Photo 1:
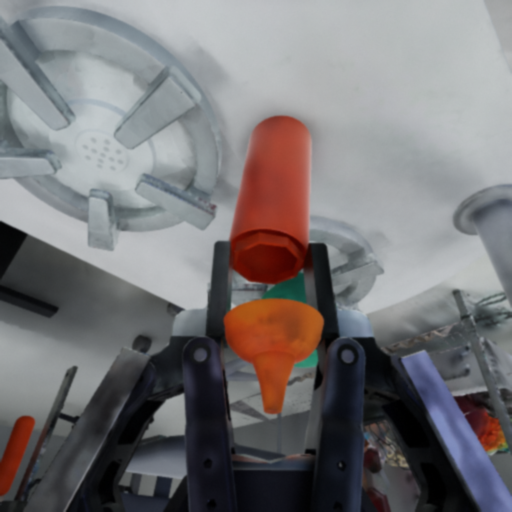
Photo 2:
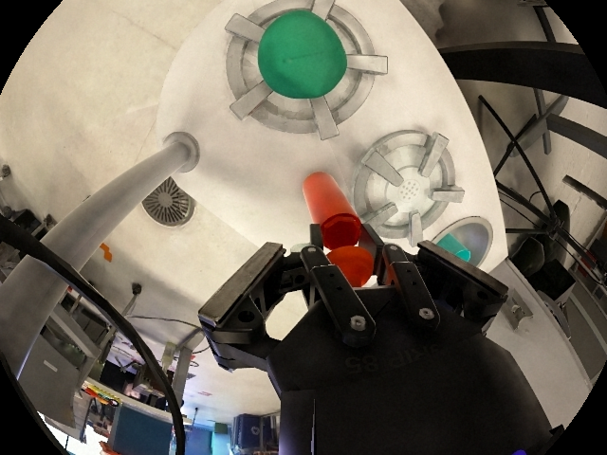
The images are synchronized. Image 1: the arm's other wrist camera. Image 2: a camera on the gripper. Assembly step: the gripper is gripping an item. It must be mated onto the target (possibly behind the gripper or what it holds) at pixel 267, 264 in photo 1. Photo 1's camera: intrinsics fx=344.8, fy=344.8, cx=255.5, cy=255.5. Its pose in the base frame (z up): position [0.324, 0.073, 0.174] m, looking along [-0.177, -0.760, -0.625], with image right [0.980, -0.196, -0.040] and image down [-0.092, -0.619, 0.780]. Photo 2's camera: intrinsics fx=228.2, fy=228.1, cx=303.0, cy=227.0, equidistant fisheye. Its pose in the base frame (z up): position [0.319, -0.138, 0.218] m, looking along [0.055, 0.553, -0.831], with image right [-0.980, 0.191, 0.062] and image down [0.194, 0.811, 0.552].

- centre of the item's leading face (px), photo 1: (272, 324)
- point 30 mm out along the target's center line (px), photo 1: (265, 331)
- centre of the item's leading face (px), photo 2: (346, 266)
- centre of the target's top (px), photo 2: (341, 236)
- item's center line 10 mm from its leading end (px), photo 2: (348, 278)
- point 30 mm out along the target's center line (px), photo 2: (351, 264)
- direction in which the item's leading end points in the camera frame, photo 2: [-0.01, -0.56, 0.83]
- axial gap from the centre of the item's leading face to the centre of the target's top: 28.6 mm
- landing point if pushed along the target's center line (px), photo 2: (338, 239)
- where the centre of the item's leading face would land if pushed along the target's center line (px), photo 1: (273, 260)
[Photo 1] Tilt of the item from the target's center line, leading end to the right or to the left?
left
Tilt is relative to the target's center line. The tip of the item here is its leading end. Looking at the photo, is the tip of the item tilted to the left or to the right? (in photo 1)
To the left.
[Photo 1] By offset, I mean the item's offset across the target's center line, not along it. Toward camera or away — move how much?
3.1 mm away from the camera.
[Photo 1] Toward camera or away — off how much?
3.1 mm toward the camera.
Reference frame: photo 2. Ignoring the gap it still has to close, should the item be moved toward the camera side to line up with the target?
Yes
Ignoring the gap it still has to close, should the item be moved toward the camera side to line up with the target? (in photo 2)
Yes
